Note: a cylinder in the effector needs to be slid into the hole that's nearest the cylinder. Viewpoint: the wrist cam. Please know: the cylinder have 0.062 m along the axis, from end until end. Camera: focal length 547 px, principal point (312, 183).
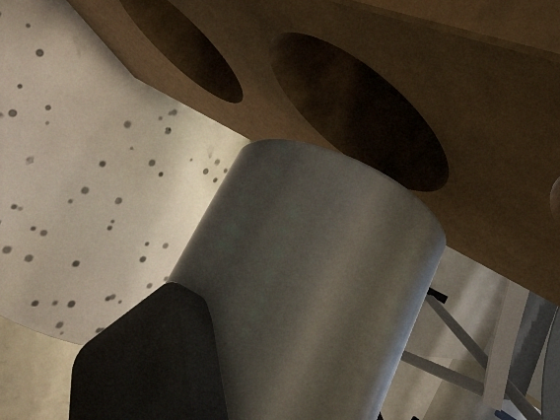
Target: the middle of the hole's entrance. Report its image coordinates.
(353, 118)

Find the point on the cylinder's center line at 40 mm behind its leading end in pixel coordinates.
(247, 403)

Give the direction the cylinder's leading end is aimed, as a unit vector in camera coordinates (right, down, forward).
[0.41, -0.85, 0.34]

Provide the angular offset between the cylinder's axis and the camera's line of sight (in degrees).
70°

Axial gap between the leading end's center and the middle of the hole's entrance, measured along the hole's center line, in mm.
14.9 mm

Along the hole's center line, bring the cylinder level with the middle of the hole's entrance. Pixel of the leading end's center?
(386, 143)

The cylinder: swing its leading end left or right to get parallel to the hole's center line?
Right

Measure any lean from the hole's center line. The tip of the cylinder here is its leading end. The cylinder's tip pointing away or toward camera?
away

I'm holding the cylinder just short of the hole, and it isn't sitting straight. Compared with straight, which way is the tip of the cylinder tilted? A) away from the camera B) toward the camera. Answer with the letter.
A

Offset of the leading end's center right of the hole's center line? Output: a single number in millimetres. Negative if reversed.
8.1

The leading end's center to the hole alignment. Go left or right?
Left
